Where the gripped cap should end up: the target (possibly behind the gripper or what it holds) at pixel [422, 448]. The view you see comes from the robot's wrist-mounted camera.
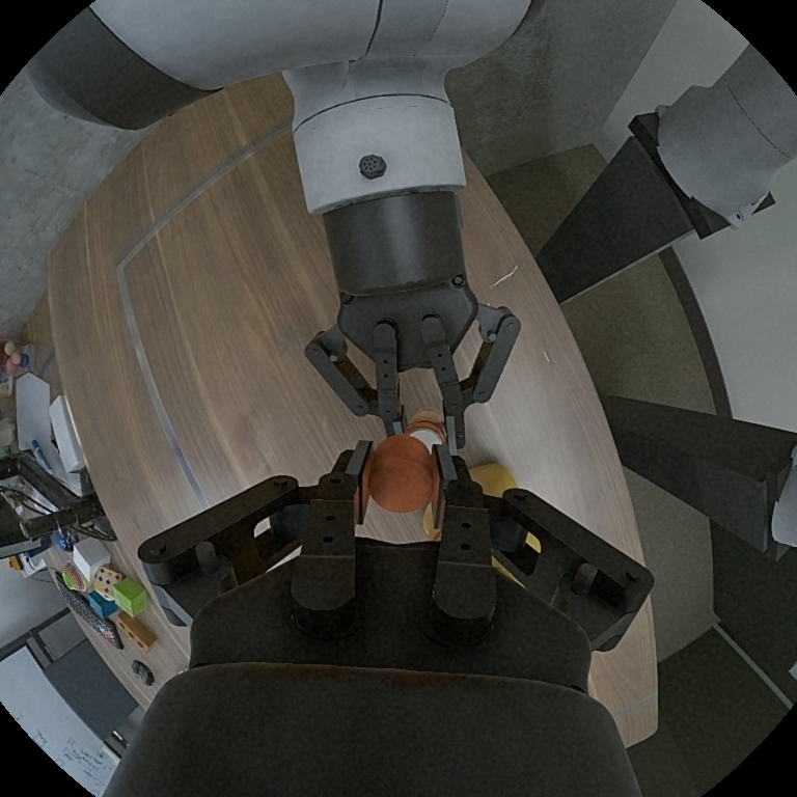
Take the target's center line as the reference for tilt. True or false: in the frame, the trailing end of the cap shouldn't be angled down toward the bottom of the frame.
True
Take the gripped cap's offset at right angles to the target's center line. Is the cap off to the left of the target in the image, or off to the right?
It's off to the left.
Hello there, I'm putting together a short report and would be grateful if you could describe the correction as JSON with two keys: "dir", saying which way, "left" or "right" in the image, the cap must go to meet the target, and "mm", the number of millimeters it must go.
{"dir": "right", "mm": 7.2}
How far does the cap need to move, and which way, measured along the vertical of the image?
2.1 mm toward the bottom
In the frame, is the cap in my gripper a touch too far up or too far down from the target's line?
up
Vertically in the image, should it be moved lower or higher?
Lower
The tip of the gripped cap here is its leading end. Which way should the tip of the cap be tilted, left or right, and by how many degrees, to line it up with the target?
Right, 6 degrees
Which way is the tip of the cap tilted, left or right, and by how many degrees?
Left, 6 degrees
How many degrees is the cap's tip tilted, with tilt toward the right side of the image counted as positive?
-6°
